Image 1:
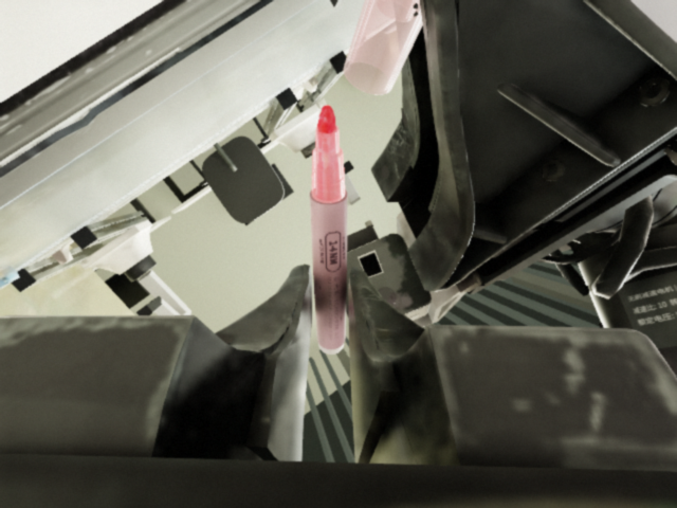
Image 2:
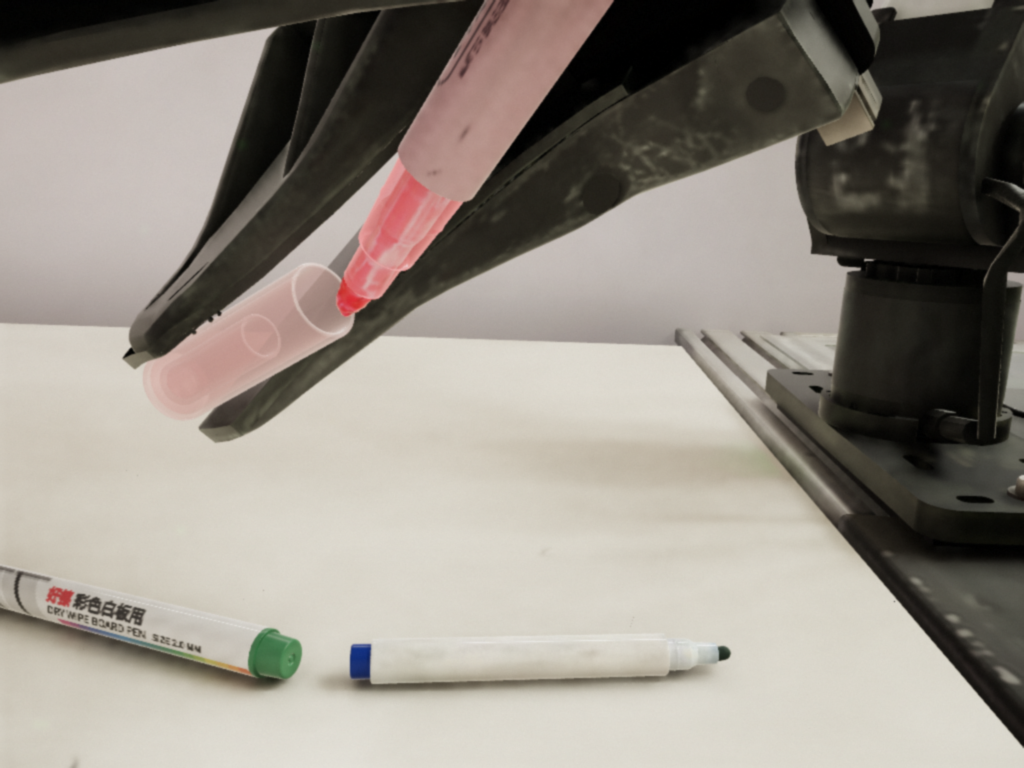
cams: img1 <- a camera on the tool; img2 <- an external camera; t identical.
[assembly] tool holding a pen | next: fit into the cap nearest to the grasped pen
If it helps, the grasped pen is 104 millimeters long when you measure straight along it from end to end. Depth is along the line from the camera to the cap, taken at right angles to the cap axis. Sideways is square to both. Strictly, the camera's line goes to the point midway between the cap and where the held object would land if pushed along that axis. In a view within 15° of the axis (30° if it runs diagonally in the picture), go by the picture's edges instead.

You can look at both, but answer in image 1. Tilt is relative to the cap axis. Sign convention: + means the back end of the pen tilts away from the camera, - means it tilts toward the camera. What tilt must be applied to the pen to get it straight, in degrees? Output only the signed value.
+12

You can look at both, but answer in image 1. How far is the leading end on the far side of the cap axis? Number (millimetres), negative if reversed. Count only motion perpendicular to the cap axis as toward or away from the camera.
-4.3

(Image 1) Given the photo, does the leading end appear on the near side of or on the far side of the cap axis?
Near side
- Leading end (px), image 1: (327, 105)
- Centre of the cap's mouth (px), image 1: (368, 77)
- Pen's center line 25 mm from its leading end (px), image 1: (328, 190)
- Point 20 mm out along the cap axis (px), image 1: (343, 139)
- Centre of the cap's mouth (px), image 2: (324, 299)
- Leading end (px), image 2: (341, 312)
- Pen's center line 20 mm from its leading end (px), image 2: (410, 208)
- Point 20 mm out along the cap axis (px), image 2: (415, 246)
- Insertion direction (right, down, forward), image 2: [-0.77, 0.32, 0.55]
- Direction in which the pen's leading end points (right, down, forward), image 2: [-0.55, 0.64, 0.54]
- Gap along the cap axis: 8.5 mm
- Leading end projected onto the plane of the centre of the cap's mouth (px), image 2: (303, 334)
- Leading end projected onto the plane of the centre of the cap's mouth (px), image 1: (336, 75)
